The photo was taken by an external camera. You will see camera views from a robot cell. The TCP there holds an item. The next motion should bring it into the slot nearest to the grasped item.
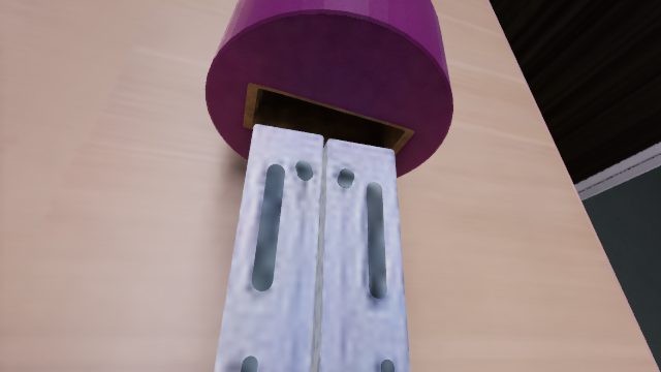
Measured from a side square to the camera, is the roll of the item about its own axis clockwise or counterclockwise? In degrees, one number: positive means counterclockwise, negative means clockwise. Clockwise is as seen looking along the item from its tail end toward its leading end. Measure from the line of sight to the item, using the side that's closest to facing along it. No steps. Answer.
-14.3

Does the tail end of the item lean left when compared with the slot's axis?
no

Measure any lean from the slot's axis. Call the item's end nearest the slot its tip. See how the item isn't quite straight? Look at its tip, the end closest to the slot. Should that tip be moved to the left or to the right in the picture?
Right

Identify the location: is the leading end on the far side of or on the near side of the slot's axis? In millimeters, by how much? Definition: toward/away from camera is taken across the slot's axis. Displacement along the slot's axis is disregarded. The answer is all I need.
1.6 mm to the far side

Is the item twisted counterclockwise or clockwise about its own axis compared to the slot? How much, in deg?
0.6° counterclockwise

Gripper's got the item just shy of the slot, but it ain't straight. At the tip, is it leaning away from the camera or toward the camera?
Toward
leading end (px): x=322, y=148
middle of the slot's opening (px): x=327, y=128
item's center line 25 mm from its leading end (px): x=320, y=200
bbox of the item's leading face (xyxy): [251, 120, 395, 169]
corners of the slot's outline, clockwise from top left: x=258, y=87, x=406, y=130, x=381, y=161, x=251, y=127
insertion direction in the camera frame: [0.08, -0.85, 0.52]
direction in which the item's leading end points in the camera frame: [0.03, -0.90, 0.44]
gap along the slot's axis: 9.9 mm
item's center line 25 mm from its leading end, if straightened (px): x=317, y=197
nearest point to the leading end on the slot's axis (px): x=325, y=145
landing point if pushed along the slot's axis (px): x=324, y=130
